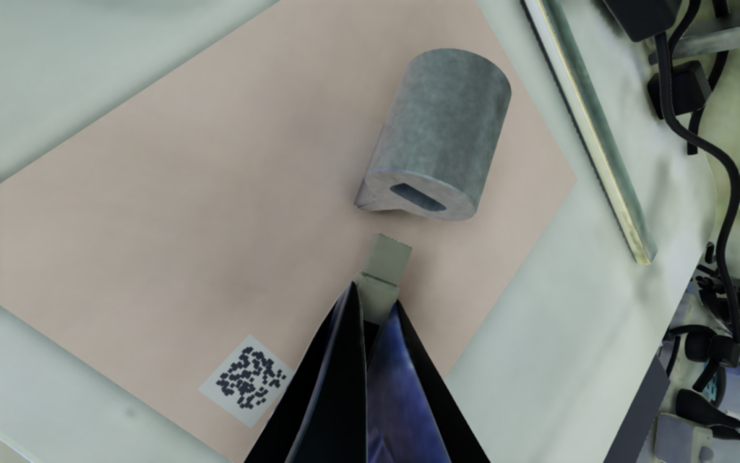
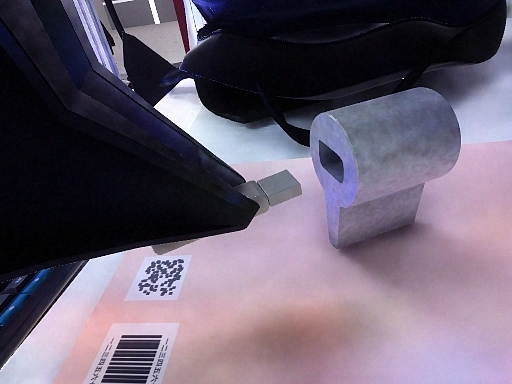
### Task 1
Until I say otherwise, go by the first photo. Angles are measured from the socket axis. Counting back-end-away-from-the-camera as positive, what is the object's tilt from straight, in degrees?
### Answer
5 degrees
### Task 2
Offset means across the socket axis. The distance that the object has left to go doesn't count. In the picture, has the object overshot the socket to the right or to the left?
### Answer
It has overshot to the left.
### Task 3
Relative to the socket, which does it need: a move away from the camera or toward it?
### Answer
toward
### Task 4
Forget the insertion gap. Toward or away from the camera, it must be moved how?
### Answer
Toward the camera
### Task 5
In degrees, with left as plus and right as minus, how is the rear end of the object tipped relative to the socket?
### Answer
+2°
